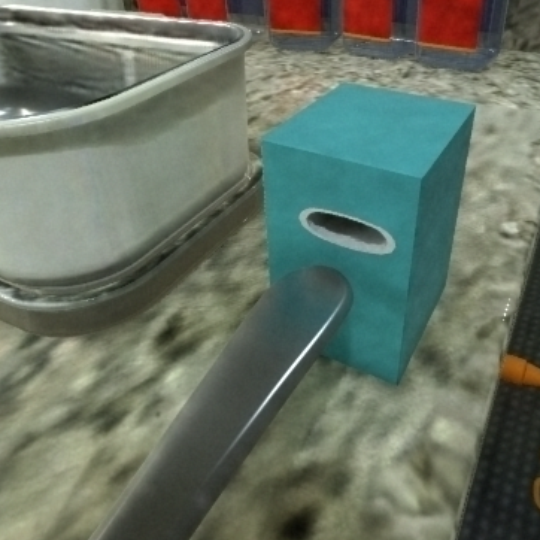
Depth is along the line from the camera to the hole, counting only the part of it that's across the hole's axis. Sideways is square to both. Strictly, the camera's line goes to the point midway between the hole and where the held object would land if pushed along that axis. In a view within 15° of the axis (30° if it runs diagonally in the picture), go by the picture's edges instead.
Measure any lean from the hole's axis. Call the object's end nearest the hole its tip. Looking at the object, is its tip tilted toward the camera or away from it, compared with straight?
away

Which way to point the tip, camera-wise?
Toward the camera.

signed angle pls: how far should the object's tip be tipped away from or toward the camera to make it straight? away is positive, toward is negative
-10°

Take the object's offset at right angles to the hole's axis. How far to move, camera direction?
8.2 mm toward the camera.

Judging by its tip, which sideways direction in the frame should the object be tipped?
Right
